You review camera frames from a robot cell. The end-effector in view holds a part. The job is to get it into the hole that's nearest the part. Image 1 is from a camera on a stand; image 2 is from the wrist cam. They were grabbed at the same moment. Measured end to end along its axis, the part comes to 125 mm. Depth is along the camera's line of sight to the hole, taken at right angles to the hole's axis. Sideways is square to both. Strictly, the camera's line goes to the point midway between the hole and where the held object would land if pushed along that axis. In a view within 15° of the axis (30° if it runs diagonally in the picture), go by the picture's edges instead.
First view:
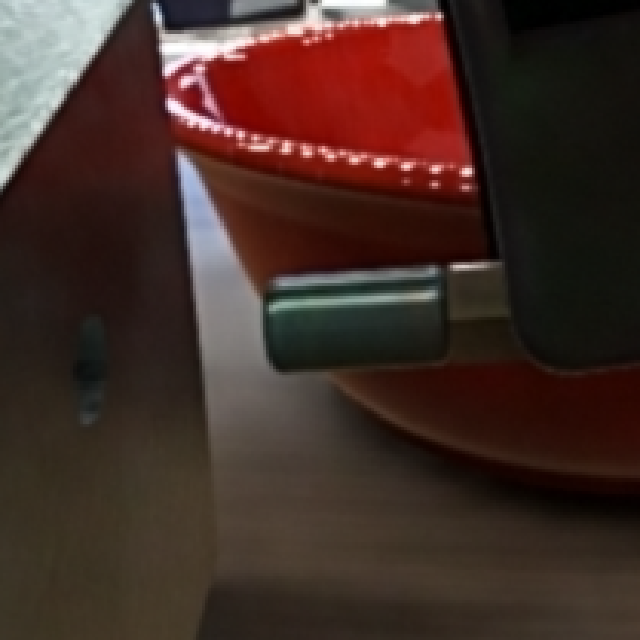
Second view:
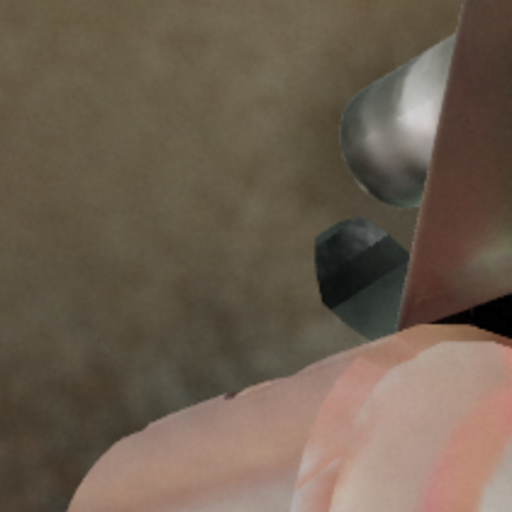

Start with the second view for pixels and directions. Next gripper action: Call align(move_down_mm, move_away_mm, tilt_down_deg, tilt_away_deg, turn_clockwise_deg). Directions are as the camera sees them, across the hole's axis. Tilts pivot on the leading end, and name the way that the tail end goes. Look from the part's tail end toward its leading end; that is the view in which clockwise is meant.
align(5.3, 5.0, -4, 4, 0)
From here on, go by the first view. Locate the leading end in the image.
(269, 327)
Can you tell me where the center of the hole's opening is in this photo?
(91, 369)
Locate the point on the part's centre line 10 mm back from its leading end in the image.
(407, 317)
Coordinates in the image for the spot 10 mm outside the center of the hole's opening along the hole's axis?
(235, 375)
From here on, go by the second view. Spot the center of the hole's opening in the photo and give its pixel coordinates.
(368, 279)
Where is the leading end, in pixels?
(385, 151)
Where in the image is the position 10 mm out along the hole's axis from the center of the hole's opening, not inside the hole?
(478, 207)
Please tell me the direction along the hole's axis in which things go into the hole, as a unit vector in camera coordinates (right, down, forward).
[-0.68, 0.46, 0.57]
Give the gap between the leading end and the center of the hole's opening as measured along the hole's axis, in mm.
11.2
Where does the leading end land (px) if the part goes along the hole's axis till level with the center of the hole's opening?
(262, 238)
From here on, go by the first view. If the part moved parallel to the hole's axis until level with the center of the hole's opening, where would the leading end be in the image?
(119, 323)
